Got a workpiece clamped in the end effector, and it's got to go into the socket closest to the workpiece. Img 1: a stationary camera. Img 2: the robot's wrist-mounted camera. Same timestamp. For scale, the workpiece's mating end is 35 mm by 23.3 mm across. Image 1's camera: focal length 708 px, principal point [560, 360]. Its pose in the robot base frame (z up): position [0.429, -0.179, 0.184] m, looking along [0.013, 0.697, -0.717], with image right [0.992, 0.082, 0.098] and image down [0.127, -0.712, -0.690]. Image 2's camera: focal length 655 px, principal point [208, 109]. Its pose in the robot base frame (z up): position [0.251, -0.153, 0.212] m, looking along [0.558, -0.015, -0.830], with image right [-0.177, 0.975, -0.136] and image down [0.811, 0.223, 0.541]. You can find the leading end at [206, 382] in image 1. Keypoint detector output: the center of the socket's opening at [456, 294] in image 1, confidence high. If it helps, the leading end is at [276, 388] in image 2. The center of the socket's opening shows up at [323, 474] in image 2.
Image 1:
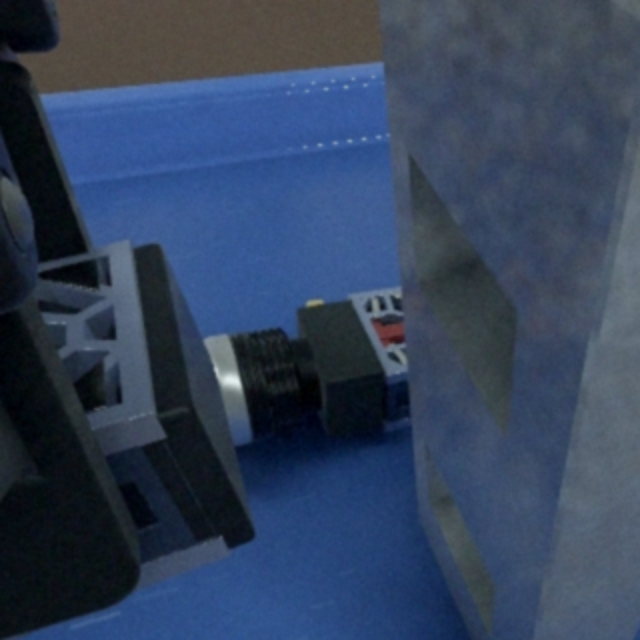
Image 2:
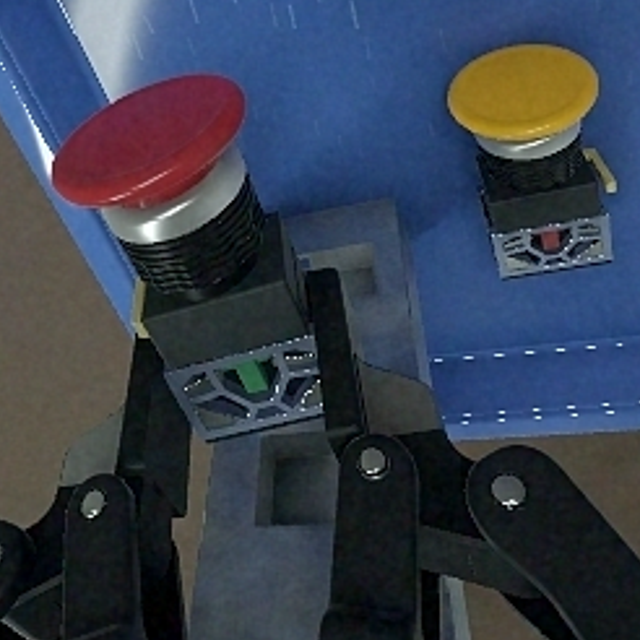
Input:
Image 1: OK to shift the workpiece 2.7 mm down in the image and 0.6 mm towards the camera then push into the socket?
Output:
Not yet. That move goes the wrong way. Tilt the workpiece's back end 2 degrees up in the image, pivoting on its leading end. Turn it 8 degrees clockwise, as seen from its back end. Move the workpiece 2.7 mm up in the image and 0.6 mm towards the camera. Then slide it straight in.
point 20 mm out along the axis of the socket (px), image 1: [309, 331]
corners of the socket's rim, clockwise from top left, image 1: [408, 150], [517, 312], [507, 441], [415, 281]
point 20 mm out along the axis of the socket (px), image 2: [299, 429]
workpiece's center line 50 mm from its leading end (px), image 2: [196, 230]
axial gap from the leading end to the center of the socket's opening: 33.1 mm
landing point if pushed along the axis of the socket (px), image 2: [317, 465]
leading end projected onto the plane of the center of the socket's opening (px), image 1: [460, 313]
